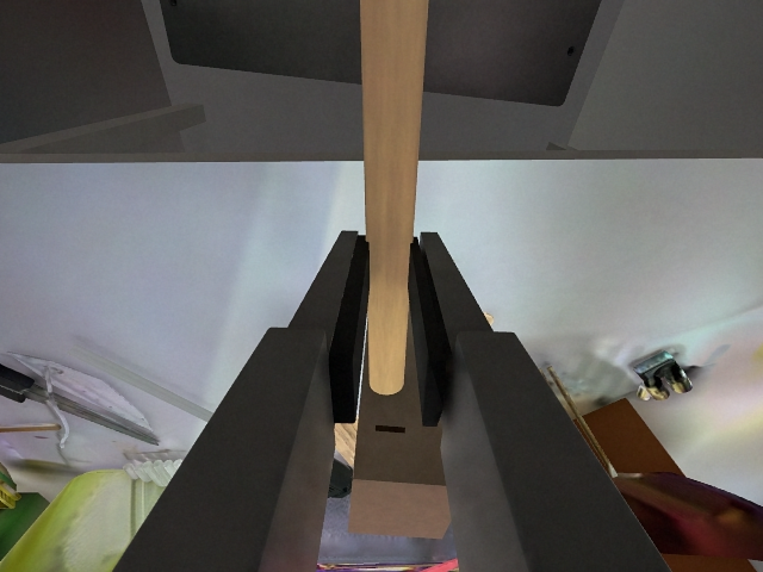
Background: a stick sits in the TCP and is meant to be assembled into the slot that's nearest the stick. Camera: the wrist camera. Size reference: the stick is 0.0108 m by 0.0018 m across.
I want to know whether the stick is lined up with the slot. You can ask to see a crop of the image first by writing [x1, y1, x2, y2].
[230, 290, 450, 510]
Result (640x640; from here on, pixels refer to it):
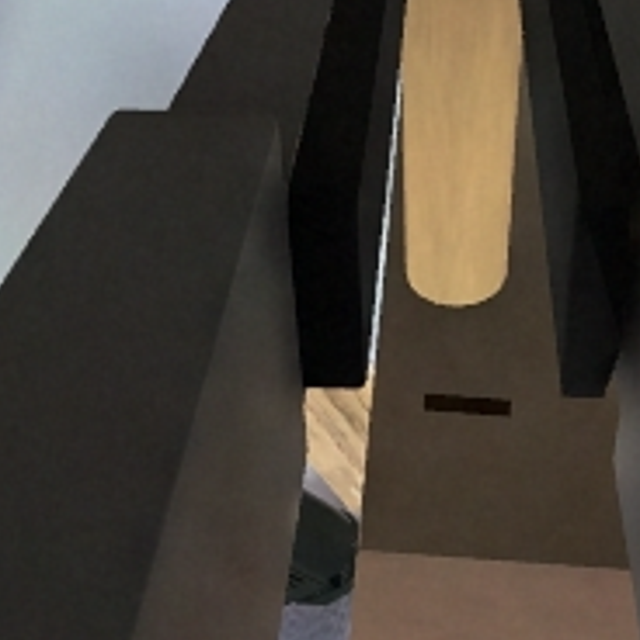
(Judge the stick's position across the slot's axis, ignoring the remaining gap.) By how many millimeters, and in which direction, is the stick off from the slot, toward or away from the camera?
4.6 mm toward the camera
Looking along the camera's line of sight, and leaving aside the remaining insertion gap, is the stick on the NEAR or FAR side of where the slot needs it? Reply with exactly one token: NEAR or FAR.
NEAR
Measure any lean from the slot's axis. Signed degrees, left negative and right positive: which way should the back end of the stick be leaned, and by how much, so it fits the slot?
+5°
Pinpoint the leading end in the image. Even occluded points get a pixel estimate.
(455, 300)
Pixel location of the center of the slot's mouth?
(467, 405)
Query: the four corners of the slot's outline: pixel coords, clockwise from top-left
(424, 393), (510, 399), (511, 417), (423, 410)
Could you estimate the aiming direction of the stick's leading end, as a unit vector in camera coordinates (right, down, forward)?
[-0.01, 0.83, 0.56]
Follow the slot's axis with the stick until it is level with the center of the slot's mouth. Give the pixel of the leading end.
(434, 431)
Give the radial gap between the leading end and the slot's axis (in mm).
5.8
